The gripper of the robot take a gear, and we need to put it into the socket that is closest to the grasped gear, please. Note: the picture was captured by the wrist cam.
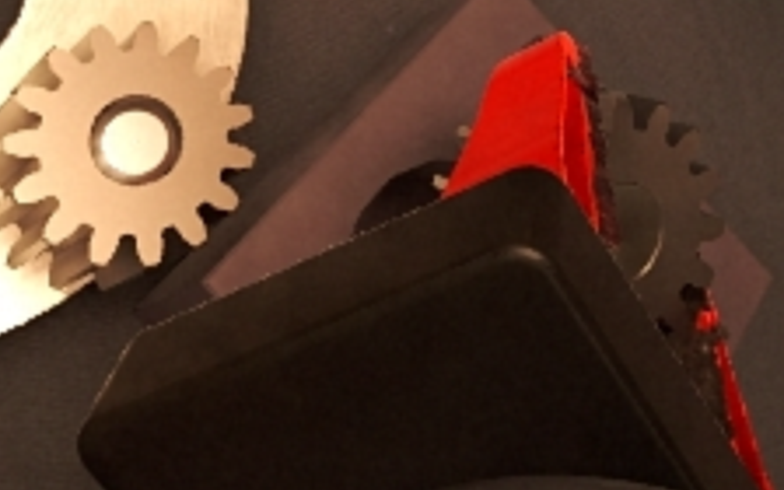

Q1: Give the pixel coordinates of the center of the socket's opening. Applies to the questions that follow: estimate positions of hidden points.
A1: (456, 284)

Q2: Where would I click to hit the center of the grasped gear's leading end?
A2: (537, 201)

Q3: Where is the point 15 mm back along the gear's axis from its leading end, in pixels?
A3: (586, 220)

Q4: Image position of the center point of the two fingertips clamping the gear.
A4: (602, 172)

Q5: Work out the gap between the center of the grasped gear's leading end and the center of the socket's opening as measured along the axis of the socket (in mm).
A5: 29.2

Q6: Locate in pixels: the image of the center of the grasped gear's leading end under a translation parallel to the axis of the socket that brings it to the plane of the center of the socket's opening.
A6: (453, 232)

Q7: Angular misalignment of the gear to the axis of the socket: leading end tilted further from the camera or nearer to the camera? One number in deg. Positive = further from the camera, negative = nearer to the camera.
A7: 7

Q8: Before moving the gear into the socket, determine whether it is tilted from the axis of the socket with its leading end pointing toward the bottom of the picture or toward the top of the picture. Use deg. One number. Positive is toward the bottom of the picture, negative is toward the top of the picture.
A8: -21

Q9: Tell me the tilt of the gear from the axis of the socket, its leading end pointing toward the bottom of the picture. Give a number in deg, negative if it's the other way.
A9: -21

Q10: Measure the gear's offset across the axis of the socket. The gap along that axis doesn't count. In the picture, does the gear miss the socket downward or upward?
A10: It misses upward in the picture.

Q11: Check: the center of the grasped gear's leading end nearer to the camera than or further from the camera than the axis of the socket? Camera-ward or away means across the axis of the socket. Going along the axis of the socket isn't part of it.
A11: further

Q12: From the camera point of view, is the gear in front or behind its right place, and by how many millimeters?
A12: Behind, 2.2 mm
